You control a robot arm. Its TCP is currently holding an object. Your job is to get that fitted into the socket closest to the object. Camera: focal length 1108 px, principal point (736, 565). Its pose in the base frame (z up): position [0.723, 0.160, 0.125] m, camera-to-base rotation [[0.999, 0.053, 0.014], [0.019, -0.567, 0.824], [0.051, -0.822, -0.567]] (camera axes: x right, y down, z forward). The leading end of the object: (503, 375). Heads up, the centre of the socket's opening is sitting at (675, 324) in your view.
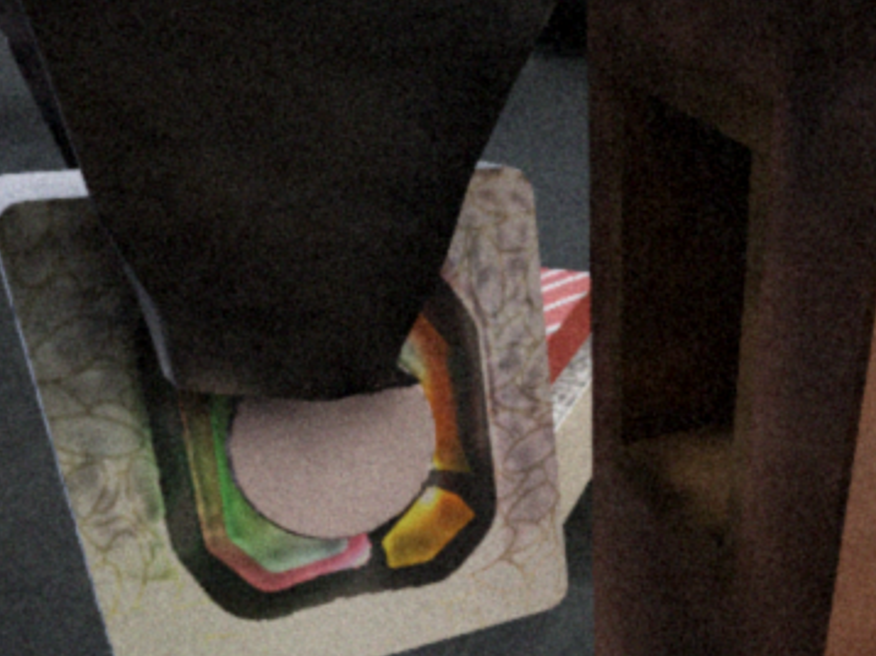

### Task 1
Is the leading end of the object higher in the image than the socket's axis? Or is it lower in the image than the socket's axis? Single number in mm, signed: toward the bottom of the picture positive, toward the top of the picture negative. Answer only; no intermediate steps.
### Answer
1.9

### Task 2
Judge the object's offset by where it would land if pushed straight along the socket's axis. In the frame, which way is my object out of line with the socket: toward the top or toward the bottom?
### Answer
bottom

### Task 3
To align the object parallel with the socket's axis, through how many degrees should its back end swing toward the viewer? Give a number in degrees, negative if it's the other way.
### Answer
-3

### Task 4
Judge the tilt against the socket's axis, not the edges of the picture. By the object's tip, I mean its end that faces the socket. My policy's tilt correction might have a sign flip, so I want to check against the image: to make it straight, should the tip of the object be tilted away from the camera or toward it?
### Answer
The tip should be tilted toward the camera.

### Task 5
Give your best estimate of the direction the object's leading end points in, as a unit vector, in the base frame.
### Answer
[0.83, 0.56, -0.04]

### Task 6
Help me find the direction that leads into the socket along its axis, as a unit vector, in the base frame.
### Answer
[0.85, 0.53, 0.00]

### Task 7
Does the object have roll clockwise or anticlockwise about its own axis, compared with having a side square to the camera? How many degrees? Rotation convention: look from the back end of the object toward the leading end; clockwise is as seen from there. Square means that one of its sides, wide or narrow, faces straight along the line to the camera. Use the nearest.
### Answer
16 degrees clockwise

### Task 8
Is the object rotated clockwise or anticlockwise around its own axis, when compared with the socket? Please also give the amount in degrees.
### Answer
12 degrees anticlockwise

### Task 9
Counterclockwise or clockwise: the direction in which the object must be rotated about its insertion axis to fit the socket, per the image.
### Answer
clockwise

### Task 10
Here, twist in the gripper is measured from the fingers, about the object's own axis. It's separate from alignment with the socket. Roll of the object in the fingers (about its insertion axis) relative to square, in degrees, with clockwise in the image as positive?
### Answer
-6°

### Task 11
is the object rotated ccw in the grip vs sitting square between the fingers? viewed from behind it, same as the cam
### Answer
yes
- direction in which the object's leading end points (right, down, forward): [0.83, -0.24, 0.49]
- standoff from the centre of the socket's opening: 18.8 mm
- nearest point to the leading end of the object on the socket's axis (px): (498, 356)
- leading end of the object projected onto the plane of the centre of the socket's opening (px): (679, 342)
